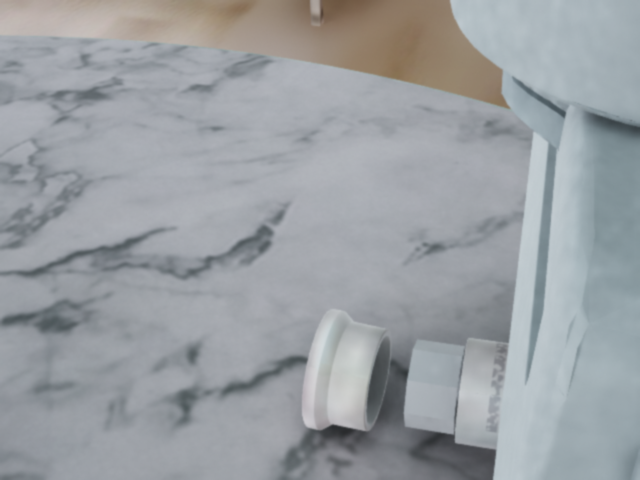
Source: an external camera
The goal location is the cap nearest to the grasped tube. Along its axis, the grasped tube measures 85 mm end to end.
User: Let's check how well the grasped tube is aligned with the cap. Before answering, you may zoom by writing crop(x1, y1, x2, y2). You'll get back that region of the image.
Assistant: crop(330, 260, 550, 480)
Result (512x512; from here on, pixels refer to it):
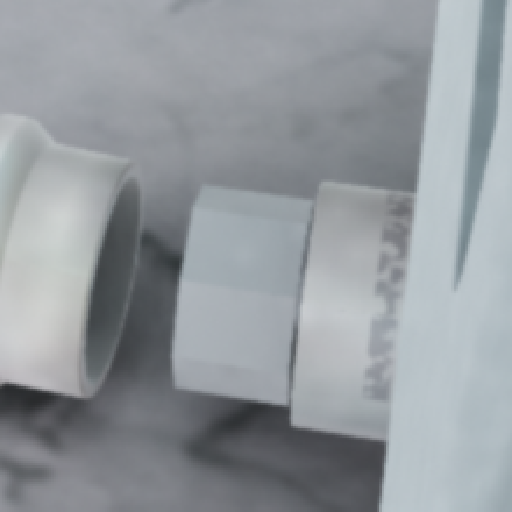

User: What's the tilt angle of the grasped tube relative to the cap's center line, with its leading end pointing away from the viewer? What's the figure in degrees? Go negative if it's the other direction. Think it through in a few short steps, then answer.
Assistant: If it were straight, the grasped tube would be seen about 82° from end-on
It's seen about 85° from end-on
Its back end leans 85 - 82 = 3° away from the viewer, so its leading end points toward the viewer
=> -3

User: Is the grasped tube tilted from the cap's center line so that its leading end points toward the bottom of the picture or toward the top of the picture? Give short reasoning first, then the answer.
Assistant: Leading end at (188, 285)
20 mm back along its center line: (358, 310)
If it were straight, that would be at (356, 320)
The difference has a component of 10.6 px toward the top of the picture
At about 8.68 px/mm, that's 10.6 / 8.68 = 1.2 mm
Its back end leans asin(1.2 / 20) = 3° that way, so its leading end points toward the bottom of the picture
=> down

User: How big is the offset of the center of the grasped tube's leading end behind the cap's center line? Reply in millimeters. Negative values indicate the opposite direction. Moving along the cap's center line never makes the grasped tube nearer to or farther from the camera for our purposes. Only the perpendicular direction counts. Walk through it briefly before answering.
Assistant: Leading end at (188, 285), cap at (113, 279)
Gap along the axis ≈ 9.1 mm
Pushed straight in, it lands at (113, 269)
Its miss has a component of 1.7 px toward the viewer
Scale that way ≈ 1.48 px/mm
Offset = 1.7 / 1.48 = 1.1 mm
=> -1.1
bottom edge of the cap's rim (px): (92, 385)
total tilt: 5 degrees
